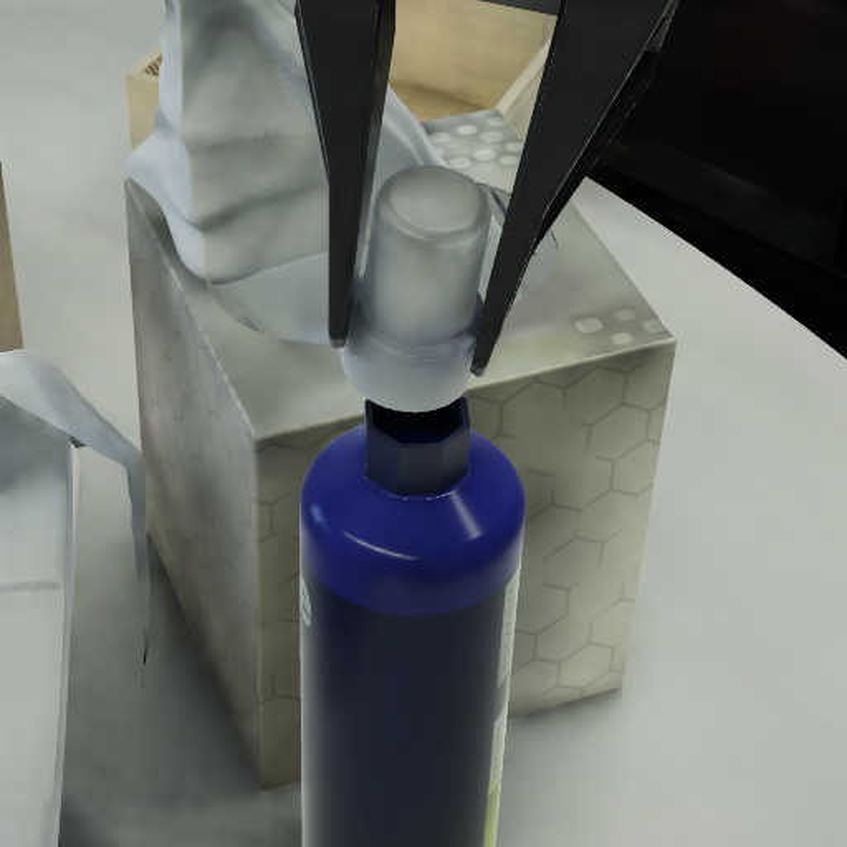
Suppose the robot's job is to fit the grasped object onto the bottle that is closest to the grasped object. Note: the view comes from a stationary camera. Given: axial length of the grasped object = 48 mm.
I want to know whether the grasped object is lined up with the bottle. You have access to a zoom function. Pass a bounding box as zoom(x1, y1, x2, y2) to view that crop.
zoom(210, 80, 690, 560)
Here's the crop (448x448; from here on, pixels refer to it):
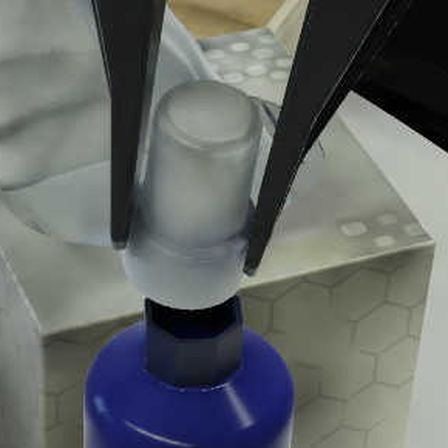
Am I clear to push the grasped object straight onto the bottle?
Not yet. Tilt the grasped object's top 4° to the left and 10° away from the viewer, pivoting on its lower end. Shift the grasped object 2.3 mm to the right and 4.8 mm toward the viewer. Then push it straight on.
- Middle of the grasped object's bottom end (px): (184, 261)
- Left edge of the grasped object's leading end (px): (121, 256)
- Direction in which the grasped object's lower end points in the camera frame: [-0.11, 0.63, 0.77]
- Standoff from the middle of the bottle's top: 10.5 mm
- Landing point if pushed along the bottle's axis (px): (183, 297)
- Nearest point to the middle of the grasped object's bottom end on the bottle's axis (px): (194, 275)
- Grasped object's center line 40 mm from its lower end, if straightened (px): (190, 116)
